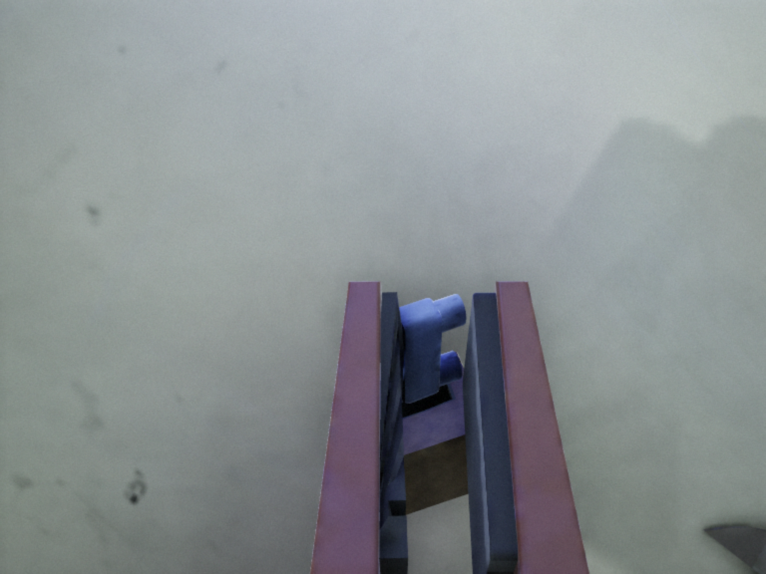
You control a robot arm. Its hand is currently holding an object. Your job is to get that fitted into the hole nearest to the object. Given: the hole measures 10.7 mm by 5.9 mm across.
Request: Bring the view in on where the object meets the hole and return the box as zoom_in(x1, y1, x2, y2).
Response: zoom_in(210, 190, 520, 500)
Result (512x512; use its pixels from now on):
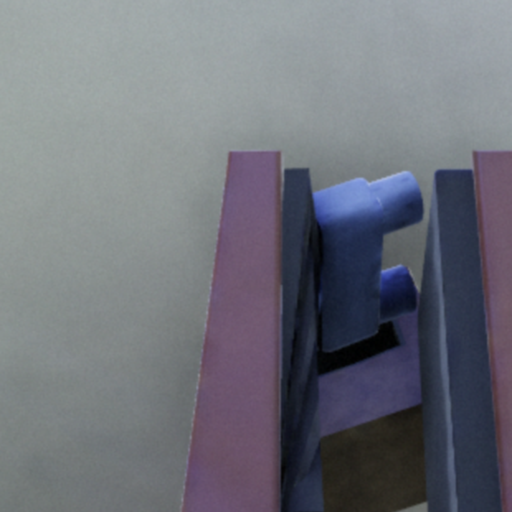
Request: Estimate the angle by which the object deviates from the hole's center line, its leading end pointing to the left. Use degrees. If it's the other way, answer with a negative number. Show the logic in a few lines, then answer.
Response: Leading end at (360, 324)
10 mm back along its center line: (361, 255)
If it were straight, that would be at (338, 252)
The difference has a component of 21.3 px to the right
At about 11.22 px/mm, that's 21.3 / 11.22 = 1.9 mm
Its rear end leans asin(1.9 / 10) = 11° that way, so its leading end points to the left
Answer: 11
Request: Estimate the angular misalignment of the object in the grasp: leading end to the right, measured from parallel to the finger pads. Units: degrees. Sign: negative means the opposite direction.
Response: 0
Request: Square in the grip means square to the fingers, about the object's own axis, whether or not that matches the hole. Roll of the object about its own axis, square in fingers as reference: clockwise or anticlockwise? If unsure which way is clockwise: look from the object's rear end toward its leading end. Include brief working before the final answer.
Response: Across its leading end, its midline runs from (313, 341) to (406, 307)
Square in the fingers, that would run from (308, 325) to (411, 324)
So it's rolled about 24° anticlockwise
Answer: anticlockwise
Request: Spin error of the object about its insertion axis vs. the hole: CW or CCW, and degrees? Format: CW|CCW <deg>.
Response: CCW 10
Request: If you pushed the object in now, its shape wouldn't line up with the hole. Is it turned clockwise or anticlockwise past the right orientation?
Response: It's turned anticlockwise past it.
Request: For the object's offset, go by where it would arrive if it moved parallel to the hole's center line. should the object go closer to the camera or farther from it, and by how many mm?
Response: farther from the camera, 6.6 mm
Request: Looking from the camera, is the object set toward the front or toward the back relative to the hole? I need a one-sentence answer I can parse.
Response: It is set toward the front.
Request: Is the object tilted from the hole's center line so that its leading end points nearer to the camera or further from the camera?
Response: further
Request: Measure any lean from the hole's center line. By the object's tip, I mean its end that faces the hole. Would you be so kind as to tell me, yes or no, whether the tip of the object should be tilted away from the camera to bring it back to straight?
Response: No
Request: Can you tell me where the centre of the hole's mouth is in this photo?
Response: (345, 343)
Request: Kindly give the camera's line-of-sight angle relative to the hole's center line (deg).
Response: 42
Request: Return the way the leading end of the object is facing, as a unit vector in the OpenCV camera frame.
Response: [0.02, 0.70, 0.71]
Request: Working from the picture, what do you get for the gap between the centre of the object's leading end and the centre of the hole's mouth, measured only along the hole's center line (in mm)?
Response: 9.3
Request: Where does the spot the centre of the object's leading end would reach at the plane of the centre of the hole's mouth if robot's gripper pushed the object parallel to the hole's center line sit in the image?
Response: (378, 386)
